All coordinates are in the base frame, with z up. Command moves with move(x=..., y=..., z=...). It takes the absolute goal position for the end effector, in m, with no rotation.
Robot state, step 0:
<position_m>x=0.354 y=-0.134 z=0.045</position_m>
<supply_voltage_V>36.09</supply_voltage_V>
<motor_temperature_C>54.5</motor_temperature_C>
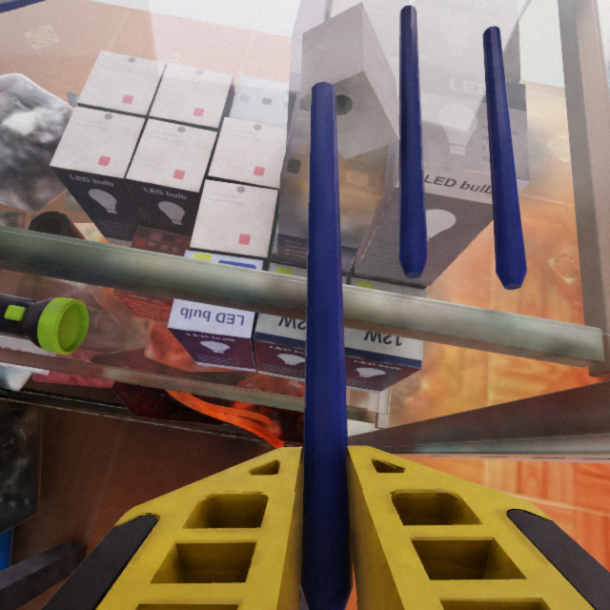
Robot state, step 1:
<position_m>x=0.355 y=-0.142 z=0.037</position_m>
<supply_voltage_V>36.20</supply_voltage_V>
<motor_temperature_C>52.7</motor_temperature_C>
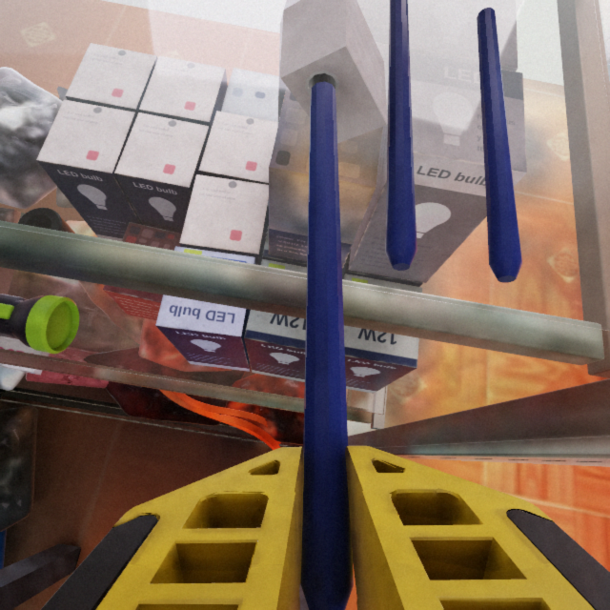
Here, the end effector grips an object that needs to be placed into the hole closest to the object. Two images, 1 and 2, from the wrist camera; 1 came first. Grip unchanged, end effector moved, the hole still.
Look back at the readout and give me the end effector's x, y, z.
x=0.355 y=-0.142 z=0.037

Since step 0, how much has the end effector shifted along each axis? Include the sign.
x=0.001 y=-0.008 z=-0.008
